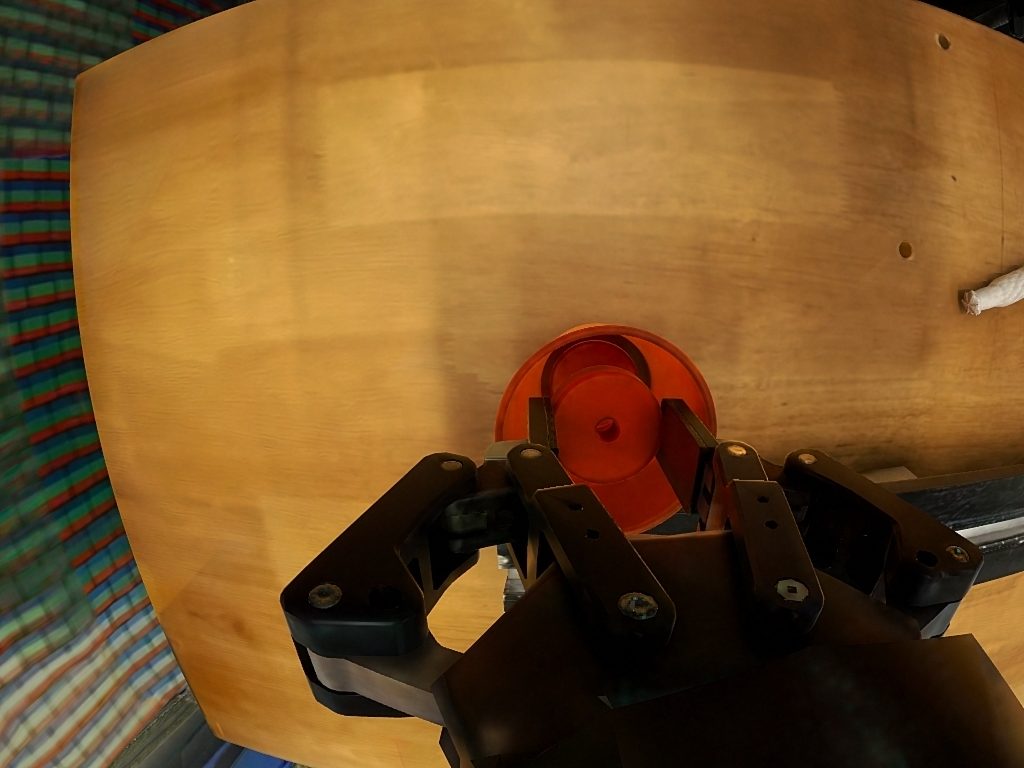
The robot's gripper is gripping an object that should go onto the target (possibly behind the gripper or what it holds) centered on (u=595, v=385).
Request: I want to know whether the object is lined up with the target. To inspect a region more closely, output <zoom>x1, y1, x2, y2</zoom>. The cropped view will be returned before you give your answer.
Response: <zoom>510, 320, 720, 530</zoom>
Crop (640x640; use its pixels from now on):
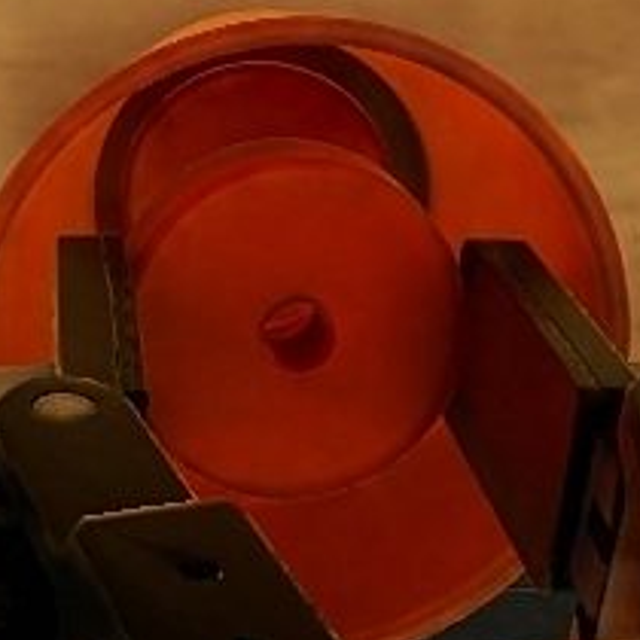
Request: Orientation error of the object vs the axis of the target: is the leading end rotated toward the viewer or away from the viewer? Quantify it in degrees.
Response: 3 degrees away
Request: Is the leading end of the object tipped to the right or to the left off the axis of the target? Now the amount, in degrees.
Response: 8 degrees left
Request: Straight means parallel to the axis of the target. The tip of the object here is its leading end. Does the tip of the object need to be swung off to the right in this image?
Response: Yes.
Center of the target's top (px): (259, 198)
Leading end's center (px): (280, 306)
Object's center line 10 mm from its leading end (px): (297, 331)
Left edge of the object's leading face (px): (109, 338)
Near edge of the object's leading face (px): (253, 137)
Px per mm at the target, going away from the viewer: 7.2
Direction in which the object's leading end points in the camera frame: [-0.01, -0.18, 0.98]
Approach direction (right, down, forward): [0.11, -0.25, 0.96]
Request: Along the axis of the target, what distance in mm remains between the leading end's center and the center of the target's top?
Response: Can't tell exactly from nearly end-on: probably 32 to 55 mm. A look from the side would settle it.
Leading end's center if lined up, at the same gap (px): (274, 302)
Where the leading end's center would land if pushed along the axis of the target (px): (264, 202)
